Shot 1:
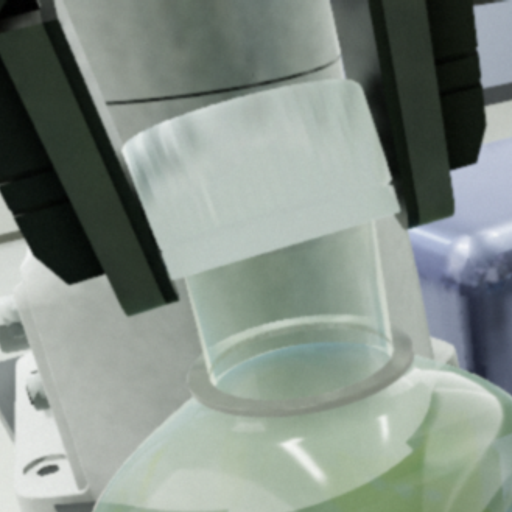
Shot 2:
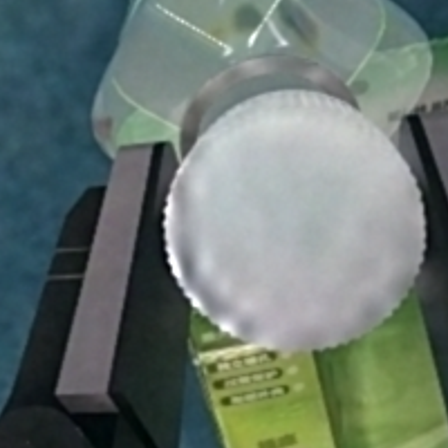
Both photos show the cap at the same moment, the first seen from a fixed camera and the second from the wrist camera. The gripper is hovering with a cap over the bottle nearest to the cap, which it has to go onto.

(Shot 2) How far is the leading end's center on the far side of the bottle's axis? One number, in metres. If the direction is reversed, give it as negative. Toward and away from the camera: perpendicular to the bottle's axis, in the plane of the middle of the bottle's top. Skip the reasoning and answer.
0.0004
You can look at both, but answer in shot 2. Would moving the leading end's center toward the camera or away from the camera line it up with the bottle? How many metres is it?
0.0004 m toward
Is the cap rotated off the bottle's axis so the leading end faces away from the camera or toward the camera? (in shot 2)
Away
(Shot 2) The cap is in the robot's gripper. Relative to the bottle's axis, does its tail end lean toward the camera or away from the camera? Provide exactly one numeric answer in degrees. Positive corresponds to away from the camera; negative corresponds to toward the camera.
-18.5
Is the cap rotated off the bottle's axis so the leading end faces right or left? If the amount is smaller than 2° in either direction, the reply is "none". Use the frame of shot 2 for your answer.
Right
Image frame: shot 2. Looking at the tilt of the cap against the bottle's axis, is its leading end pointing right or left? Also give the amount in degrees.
4.4° right
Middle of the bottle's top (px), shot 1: (301, 357)
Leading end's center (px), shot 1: (287, 245)
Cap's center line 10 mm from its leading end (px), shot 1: (261, 171)
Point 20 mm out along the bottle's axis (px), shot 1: (275, 219)
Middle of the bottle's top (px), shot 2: (271, 144)
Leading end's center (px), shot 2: (291, 197)
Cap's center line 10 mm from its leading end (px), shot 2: (291, 218)
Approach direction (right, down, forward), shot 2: [-0.03, -0.50, 0.87]
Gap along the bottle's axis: 0.0163 m
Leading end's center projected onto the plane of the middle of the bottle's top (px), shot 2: (276, 145)
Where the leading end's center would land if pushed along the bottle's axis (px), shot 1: (308, 356)
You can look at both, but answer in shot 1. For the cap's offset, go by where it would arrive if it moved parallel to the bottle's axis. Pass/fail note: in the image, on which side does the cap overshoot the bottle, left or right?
Right
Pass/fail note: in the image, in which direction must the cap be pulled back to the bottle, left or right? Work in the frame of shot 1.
Left
